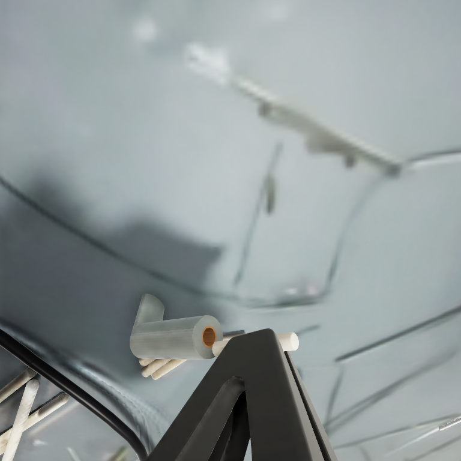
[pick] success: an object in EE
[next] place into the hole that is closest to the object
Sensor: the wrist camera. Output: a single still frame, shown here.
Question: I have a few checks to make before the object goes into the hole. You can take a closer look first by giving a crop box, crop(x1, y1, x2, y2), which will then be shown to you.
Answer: crop(180, 290, 290, 400)
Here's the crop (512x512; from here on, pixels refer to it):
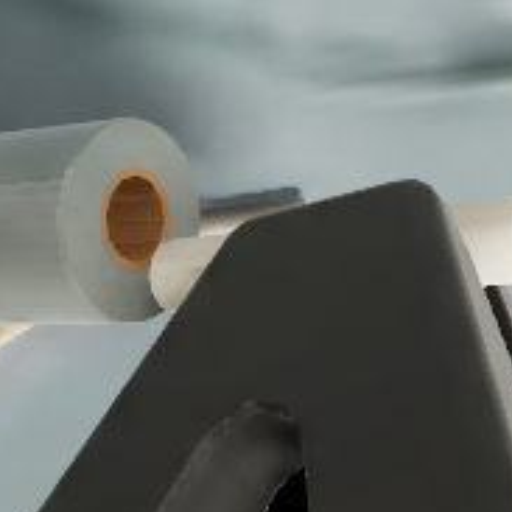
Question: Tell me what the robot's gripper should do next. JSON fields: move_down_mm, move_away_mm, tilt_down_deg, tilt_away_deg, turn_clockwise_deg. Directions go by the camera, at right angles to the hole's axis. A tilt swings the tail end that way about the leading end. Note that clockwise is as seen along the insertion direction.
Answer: {"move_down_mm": -3.8, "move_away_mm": -0.1, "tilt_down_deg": 3, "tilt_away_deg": -3, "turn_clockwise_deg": 0}
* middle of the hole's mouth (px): [135, 218]
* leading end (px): [167, 276]
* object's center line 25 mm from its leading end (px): [491, 241]
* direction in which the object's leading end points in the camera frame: [-0.78, 0.31, 0.54]
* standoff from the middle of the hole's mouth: 2.9 mm
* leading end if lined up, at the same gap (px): [165, 216]
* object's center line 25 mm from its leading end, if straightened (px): [483, 271]
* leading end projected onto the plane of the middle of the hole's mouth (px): [137, 276]
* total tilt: 5 degrees
